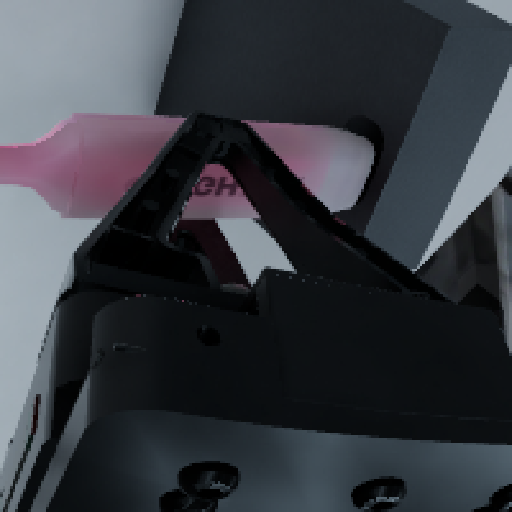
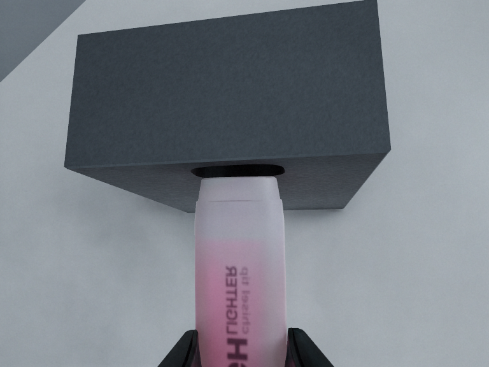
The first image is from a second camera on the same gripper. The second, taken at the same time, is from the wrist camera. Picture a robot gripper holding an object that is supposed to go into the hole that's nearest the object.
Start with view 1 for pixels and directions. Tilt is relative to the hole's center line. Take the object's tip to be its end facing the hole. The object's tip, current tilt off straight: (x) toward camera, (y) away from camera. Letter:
x

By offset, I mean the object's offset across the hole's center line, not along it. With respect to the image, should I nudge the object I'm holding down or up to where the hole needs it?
up

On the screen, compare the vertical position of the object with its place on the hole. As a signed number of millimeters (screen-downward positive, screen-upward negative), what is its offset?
+3.0 mm

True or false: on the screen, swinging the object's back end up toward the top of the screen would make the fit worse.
True

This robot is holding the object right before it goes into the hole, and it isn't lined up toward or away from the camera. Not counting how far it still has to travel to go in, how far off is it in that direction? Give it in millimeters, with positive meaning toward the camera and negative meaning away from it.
+2.1 mm

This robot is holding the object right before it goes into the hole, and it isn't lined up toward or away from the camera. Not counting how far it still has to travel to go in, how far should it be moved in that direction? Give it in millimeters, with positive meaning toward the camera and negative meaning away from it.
-2.1 mm
